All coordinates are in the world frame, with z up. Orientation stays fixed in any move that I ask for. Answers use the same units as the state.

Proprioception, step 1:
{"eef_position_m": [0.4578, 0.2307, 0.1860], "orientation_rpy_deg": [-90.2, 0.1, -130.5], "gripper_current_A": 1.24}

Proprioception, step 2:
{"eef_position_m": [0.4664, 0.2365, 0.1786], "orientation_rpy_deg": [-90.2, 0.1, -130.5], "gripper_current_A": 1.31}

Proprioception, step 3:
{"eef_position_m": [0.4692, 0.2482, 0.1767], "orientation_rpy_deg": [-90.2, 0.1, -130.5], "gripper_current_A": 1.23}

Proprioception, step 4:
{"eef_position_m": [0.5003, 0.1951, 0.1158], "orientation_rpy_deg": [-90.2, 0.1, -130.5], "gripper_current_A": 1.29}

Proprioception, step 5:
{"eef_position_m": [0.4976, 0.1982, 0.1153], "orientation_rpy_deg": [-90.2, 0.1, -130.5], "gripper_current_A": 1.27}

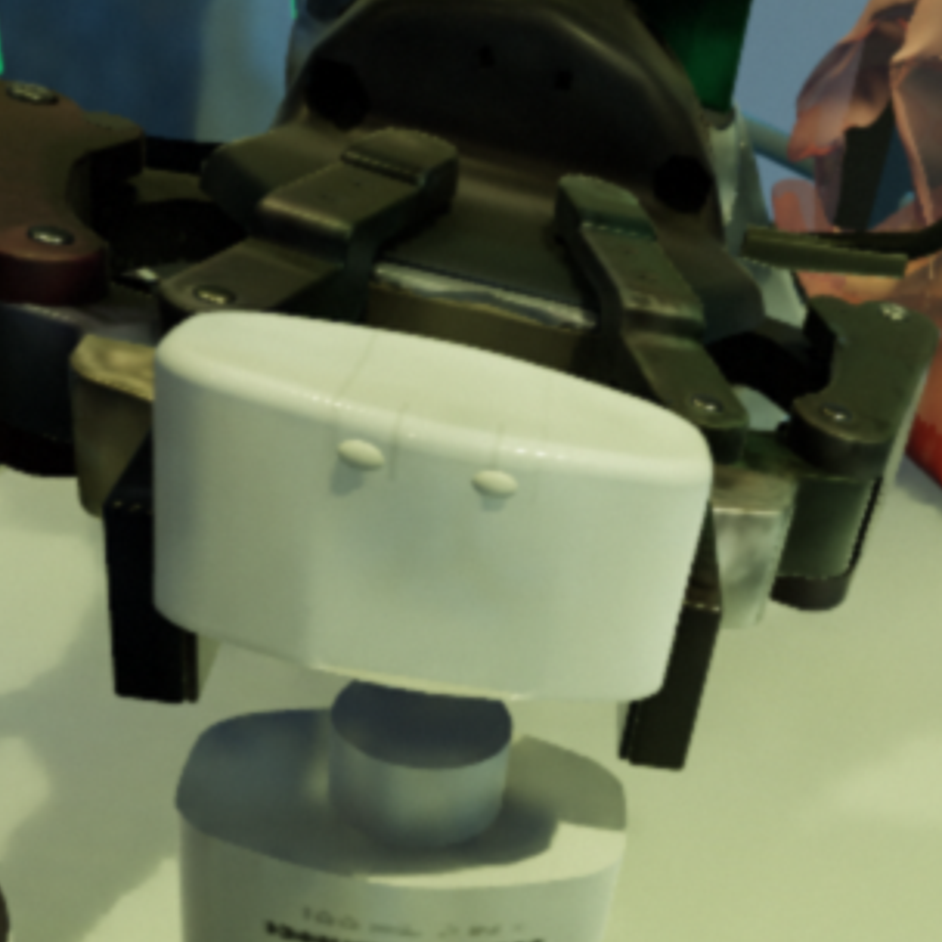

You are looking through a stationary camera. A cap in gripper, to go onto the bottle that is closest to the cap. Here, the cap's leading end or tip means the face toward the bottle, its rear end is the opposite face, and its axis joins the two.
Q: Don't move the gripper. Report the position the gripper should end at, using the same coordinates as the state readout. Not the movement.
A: [0.4976, 0.1982, 0.1153]
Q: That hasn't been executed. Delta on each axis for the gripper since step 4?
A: [-0.0027, 0.0031, -0.0005]
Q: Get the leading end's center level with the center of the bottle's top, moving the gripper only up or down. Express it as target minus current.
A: [0.0000, 0.0000, -0.0133]
